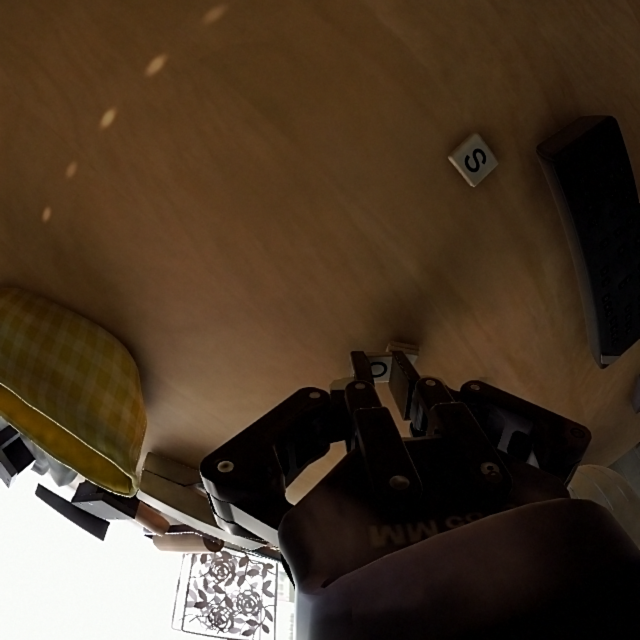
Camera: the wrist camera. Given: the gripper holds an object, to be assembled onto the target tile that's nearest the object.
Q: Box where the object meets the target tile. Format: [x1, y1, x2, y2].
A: [300, 310, 440, 450]
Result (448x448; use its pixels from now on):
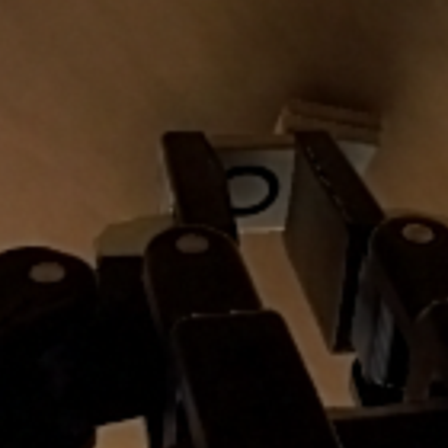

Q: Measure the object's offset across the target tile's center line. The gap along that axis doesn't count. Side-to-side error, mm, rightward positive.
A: -12.6 mm

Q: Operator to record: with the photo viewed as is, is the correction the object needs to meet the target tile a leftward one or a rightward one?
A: Rightward

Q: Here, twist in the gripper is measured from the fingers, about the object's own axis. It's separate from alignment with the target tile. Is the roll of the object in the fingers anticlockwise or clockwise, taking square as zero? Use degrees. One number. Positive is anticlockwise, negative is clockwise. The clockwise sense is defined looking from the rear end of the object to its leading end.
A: -1

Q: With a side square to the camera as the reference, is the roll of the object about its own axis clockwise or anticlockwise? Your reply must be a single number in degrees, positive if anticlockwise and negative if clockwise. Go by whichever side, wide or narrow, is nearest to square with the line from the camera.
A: -18

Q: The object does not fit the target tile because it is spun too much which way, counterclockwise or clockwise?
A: counterclockwise

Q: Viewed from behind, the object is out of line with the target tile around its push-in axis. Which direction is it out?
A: Counterclockwise

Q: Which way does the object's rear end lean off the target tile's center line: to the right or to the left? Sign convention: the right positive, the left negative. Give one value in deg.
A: 1

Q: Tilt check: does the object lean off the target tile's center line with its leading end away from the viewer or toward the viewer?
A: Away

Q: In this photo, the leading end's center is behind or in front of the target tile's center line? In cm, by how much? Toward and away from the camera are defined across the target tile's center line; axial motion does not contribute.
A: In front, 0.72 cm

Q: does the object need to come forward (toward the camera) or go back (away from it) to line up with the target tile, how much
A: back, 7.2 mm
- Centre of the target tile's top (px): (316, 175)
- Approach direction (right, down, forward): [-0.02, -0.55, 0.84]
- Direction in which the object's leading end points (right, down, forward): [-0.02, -0.48, 0.88]
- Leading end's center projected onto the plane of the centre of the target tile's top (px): (238, 166)
